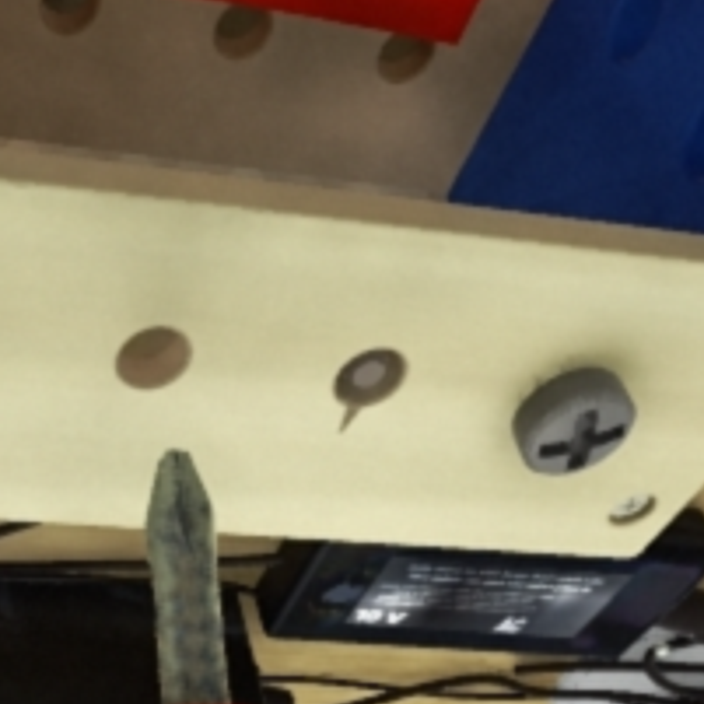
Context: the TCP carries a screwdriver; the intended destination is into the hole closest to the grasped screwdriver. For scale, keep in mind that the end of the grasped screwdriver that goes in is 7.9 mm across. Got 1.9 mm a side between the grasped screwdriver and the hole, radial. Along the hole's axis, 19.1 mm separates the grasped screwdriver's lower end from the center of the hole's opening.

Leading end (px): (174, 455)
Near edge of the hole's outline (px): (147, 331)
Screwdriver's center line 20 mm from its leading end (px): (183, 559)

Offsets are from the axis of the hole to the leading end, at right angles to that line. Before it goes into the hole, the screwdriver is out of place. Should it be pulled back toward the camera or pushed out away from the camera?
Pulled back

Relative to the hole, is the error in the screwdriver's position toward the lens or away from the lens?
Away from the lens
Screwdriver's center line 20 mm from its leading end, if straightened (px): (195, 547)

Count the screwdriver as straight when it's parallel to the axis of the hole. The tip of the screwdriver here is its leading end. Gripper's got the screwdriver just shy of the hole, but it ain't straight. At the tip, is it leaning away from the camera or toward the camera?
Toward
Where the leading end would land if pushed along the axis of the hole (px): (155, 376)

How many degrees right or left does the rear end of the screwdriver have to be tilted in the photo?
7° right.

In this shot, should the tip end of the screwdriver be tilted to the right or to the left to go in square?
It should be tilted to the left.
